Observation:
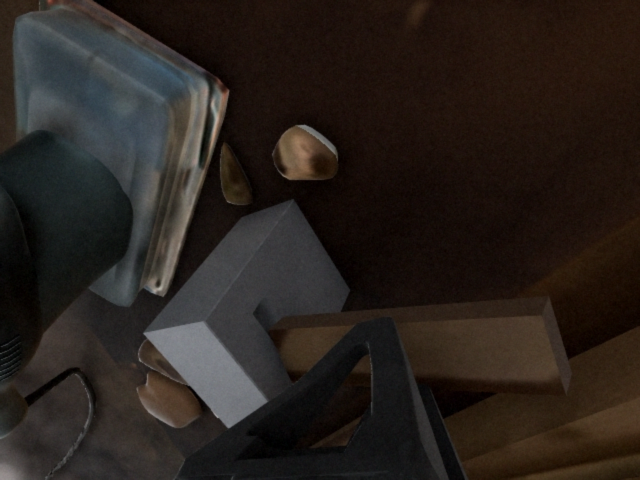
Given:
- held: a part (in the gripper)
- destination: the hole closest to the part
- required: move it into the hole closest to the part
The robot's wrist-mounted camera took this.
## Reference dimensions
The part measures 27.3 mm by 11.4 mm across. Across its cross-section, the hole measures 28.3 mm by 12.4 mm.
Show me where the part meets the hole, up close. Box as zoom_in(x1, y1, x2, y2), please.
zoom_in(210, 180, 510, 480)
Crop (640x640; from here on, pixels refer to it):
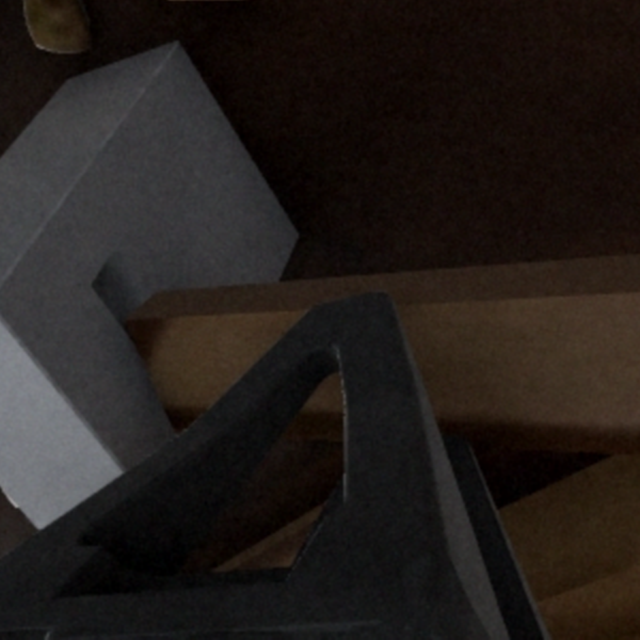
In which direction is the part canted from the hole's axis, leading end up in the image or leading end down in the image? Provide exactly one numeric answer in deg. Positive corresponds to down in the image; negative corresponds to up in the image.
-4
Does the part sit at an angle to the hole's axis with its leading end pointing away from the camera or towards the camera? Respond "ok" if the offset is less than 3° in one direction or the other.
Away
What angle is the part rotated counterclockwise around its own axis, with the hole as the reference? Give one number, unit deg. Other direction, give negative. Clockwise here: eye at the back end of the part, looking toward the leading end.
-14
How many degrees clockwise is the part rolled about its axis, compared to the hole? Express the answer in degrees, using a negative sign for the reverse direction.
14
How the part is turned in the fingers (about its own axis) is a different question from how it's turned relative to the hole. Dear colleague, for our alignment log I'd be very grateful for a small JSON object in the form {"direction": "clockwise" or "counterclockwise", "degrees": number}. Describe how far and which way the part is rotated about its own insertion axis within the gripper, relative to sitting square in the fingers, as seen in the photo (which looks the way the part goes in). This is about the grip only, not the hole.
{"direction": "clockwise", "degrees": 12}
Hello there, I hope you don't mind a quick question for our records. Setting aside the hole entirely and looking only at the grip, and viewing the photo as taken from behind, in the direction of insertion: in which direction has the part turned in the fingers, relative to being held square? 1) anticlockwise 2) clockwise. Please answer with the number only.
2
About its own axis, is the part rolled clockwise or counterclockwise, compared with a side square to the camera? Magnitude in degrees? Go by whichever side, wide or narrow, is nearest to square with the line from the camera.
Counterclockwise, 33°
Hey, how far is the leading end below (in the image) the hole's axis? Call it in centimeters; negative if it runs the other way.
1.09
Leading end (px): [166, 361]
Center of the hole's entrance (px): [138, 312]
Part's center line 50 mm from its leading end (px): [366, 358]
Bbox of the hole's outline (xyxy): [90, 245, 182, 379]
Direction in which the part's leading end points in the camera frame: [-0.76, 0.16, 0.63]
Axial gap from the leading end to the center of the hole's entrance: 0.61 cm
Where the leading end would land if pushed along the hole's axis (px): [144, 364]
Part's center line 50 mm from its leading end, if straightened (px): [375, 334]
